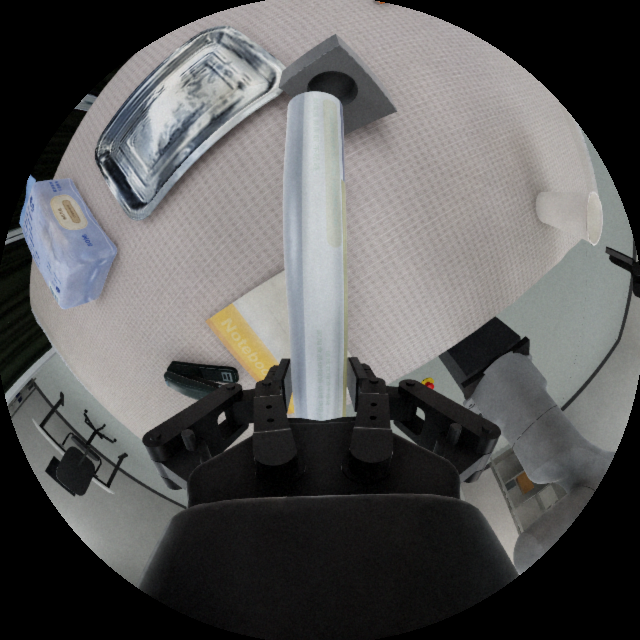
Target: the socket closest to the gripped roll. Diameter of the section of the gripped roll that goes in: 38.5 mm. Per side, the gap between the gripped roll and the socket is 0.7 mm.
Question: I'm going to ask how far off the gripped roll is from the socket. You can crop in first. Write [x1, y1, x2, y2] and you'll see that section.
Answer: [170, 0, 430, 260]
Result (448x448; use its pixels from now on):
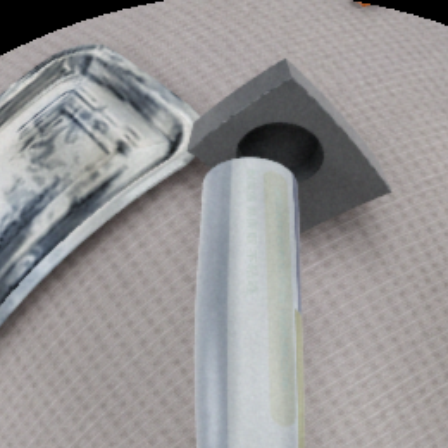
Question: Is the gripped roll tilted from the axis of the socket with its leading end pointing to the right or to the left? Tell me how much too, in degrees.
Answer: right, 1 degree
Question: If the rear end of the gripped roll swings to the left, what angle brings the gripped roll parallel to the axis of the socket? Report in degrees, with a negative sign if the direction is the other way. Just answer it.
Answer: -1
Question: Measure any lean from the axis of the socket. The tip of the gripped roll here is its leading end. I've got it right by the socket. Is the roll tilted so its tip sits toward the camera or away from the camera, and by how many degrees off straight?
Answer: Tip toward the camera, 14°
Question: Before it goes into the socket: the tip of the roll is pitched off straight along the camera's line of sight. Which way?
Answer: Toward the lens
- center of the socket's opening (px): (280, 155)
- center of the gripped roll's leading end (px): (249, 184)
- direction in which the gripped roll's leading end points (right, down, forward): [-0.02, -0.98, -0.19]
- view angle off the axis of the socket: 29 degrees
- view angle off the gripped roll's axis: 47 degrees
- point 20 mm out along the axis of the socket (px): (282, 175)
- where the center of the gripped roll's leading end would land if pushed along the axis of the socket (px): (249, 156)
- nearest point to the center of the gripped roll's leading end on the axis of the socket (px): (283, 183)
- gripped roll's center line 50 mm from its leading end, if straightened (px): (250, 256)
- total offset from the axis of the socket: 14.0 mm
